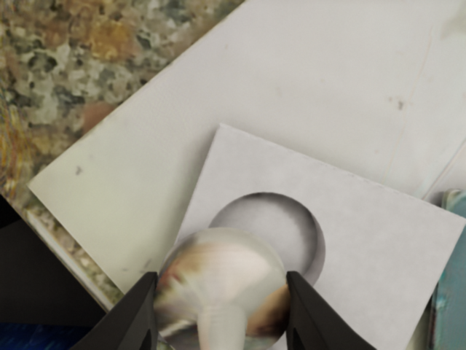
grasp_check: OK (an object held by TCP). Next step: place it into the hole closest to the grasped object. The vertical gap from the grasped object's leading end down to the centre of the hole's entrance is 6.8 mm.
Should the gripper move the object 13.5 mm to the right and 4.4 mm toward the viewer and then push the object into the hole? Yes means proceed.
No. Swing the object's tail end 15° toward the viewer, pivoting on its leading end. Then make that move, and slide it straight in.
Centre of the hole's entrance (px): (264, 252)
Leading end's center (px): (222, 280)
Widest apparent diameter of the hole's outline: 124 px
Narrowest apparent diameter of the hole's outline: 118 px
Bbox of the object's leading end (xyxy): [159, 226, 284, 328]
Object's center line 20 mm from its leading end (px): (221, 332)
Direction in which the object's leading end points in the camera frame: [-0.02, -0.39, 0.92]
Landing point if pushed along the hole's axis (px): (222, 271)
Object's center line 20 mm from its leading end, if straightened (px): (221, 314)
